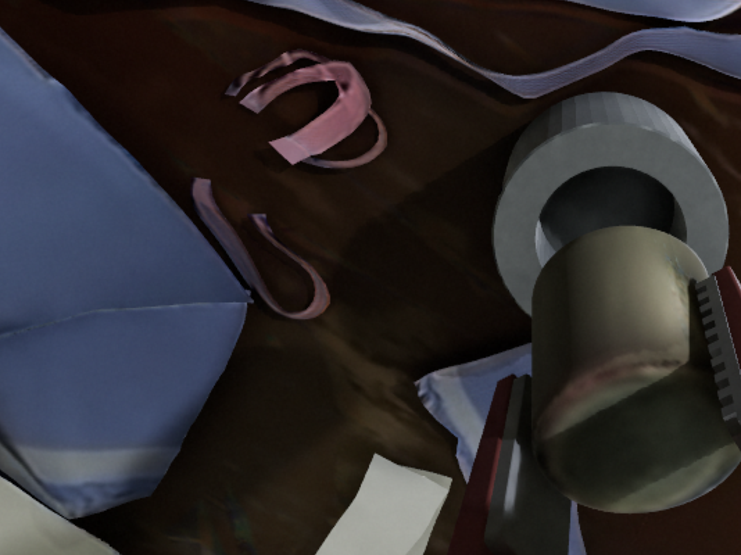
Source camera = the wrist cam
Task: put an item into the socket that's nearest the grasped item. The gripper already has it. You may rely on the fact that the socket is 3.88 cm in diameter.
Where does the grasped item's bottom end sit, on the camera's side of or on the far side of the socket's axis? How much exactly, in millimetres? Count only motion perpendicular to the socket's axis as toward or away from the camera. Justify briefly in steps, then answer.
Leading end at (621, 296), socket at (611, 239)
Gap along the axis ≈ 34.2 mm
Pushed straight in, it lands at (612, 241)
Its miss has a component of 1.8 px away from the camera
Scale that way ≈ 3.66 px/mm
Offset = 1.8 / 3.66 = 0.5 mm
Answer: 0.5 mm to the far side
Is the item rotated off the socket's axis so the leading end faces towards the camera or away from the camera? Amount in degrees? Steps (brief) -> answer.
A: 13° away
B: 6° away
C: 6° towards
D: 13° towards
If it were straight, the item would be seen about 25° from end-on
It's seen about 38° from end-on
Its tail end leans 38 - 25 = 13° away from the camera, so its leading end points towards the camera
Answer: D
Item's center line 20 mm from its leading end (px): (631, 360)
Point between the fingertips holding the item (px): (633, 363)
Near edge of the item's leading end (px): (609, 223)
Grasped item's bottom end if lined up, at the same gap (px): (620, 294)
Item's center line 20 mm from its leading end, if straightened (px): (628, 340)
